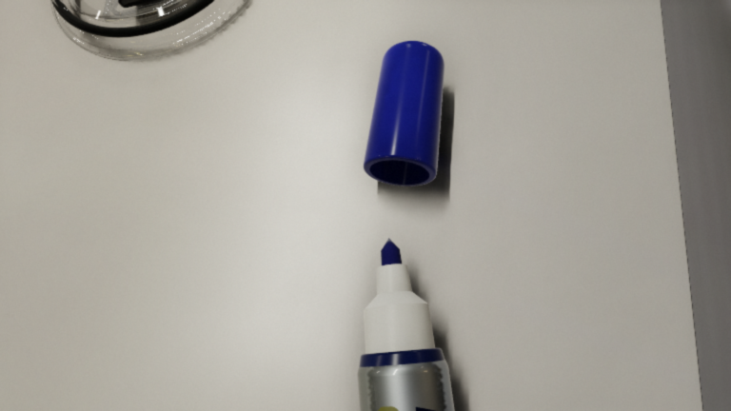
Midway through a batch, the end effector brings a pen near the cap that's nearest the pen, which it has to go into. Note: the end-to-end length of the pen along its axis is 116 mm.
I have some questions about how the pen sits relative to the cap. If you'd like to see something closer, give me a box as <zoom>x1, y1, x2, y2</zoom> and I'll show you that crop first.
<zoom>240, 40, 560, 360</zoom>
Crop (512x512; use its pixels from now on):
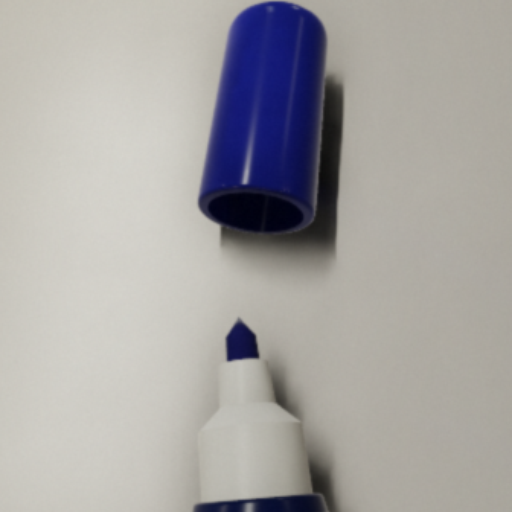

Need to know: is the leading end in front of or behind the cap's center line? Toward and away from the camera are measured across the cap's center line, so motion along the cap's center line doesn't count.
in front

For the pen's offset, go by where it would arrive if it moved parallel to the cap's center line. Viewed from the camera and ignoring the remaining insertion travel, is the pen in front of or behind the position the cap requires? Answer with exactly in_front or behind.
in_front

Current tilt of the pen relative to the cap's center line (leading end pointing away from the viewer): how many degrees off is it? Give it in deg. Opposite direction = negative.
+2

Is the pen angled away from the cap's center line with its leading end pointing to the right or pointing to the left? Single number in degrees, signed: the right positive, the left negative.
-13

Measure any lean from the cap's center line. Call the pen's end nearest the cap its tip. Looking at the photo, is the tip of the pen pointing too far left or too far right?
It's pointing too far left.

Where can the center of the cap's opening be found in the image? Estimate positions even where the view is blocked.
x=255, y=213

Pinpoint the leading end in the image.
x=238, y=316

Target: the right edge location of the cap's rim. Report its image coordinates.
x=303, y=219

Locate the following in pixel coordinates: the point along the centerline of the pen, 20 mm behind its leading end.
x=253, y=459

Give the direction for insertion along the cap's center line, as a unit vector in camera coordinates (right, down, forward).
[0.14, -0.94, 0.30]

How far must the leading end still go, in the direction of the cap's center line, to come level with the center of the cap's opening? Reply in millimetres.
18.2 mm

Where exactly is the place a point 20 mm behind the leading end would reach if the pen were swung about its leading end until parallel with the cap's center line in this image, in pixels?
x=220, y=458

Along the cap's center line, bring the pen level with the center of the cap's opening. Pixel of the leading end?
x=253, y=203
